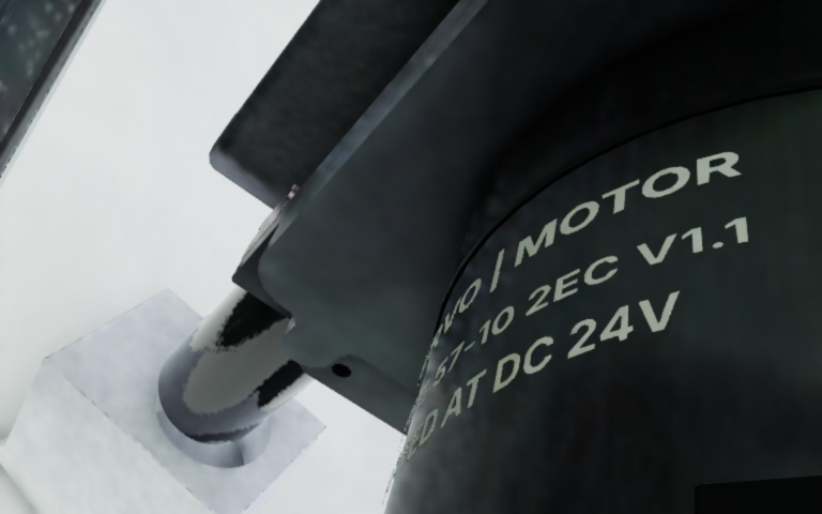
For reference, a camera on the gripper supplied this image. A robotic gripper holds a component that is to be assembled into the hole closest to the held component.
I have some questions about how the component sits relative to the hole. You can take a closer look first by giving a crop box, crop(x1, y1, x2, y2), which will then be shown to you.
crop(60, 154, 420, 514)
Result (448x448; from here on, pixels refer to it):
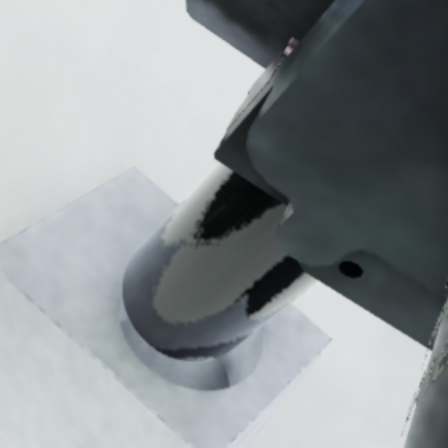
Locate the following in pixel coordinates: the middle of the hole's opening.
(193, 325)
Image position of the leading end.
(186, 298)
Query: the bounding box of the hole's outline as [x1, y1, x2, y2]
[119, 266, 262, 390]
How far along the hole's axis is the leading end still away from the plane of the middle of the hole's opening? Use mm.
7 mm
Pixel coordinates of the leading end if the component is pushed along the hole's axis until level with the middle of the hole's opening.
(176, 313)
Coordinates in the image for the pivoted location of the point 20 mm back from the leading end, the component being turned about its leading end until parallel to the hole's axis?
(216, 249)
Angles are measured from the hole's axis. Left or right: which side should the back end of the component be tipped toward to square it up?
Left
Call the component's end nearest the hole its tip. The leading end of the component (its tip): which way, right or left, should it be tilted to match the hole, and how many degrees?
Right, 9°
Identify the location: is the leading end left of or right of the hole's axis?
left
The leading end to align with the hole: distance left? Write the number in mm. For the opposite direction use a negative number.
-5
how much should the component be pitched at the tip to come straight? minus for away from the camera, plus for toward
+13°
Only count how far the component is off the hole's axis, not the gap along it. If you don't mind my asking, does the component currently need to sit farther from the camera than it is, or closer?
closer
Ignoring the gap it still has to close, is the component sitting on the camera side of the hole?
No
